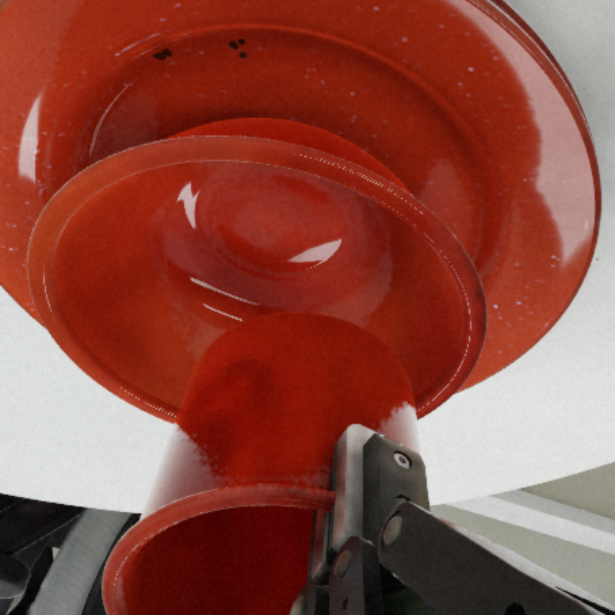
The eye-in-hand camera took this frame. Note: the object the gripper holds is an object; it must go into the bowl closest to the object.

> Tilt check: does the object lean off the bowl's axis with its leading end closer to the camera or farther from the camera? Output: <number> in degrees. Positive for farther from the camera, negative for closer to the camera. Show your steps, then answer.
If it were straight, the object would be seen about 57° from end-on
It's seen about 43° from end-on
Its rear end leans 57 - 43 = 14° closer to the camera, so its leading end points farther from the camera
So: 14

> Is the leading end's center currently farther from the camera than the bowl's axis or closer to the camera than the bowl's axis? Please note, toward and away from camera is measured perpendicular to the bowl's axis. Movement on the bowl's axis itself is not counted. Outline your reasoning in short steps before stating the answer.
Leading end at (302, 398), bowl at (255, 328)
Gap along the axis ≈ 20.0 mm
Pushed straight in, it lands at (308, 353)
Its miss has a component of 16.0 px farther from the camera
Scale that way ≈ 1.65 px/mm
Offset = 16.0 / 1.65 = 9.7 mm
So: farther
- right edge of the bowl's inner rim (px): (456, 362)
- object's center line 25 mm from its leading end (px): (296, 450)
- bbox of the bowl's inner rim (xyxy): [46, 161, 462, 437]
